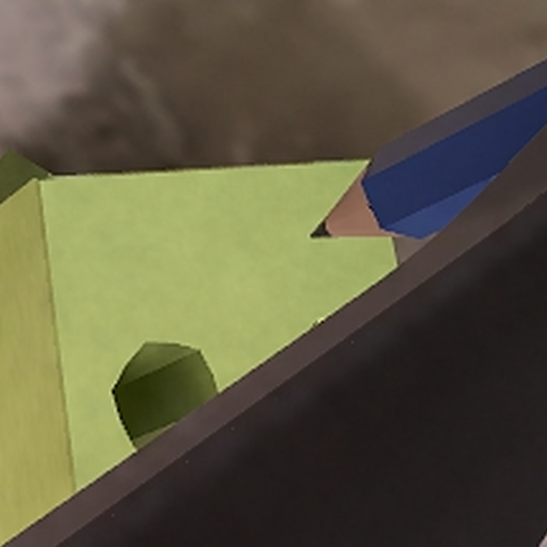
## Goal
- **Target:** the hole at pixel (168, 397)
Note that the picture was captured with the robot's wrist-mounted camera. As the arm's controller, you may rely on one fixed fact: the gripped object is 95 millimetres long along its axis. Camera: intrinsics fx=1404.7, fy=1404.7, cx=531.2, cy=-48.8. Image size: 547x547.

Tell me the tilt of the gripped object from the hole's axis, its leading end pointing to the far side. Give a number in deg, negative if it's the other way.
-6

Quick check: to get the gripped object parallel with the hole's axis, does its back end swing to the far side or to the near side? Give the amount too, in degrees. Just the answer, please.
near side, 6°
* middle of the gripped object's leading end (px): (312, 236)
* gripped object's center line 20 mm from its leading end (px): (480, 153)
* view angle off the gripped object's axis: 40°
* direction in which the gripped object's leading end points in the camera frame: [-0.68, 0.41, 0.60]

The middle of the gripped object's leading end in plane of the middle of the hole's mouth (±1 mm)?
no
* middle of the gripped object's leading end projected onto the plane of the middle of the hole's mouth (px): (135, 328)
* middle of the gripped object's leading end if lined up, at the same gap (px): (353, 318)
